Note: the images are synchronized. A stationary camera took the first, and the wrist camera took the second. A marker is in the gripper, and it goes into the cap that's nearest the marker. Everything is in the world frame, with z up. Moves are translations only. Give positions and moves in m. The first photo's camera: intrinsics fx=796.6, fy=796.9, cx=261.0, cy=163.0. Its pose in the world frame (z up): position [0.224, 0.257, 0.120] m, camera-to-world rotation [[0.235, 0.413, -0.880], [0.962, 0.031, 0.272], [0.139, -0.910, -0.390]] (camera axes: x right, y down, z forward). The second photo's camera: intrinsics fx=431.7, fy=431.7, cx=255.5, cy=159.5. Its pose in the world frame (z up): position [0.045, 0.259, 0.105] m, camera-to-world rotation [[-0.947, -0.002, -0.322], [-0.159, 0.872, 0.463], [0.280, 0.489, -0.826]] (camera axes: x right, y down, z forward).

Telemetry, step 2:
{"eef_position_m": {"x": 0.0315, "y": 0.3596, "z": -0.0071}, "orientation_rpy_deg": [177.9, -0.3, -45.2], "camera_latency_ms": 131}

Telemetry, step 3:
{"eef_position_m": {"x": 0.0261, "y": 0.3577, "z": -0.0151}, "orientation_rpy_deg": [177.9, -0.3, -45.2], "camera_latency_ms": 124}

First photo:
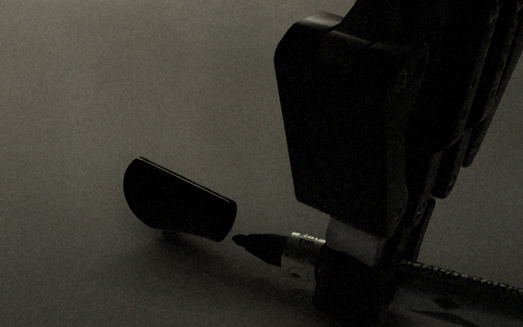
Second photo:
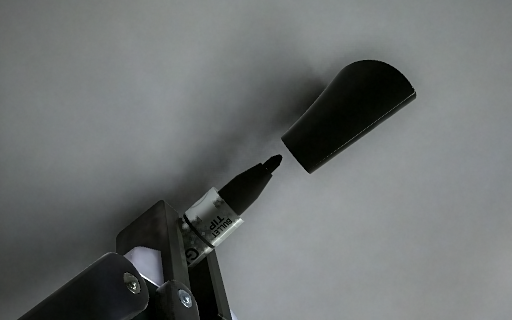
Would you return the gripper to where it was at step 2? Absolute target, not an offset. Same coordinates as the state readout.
{"x": 0.0315, "y": 0.3596, "z": -0.0071}
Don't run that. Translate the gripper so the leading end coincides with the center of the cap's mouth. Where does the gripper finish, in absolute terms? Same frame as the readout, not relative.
{"x": 0.0235, "y": 0.3550, "z": -0.0101}
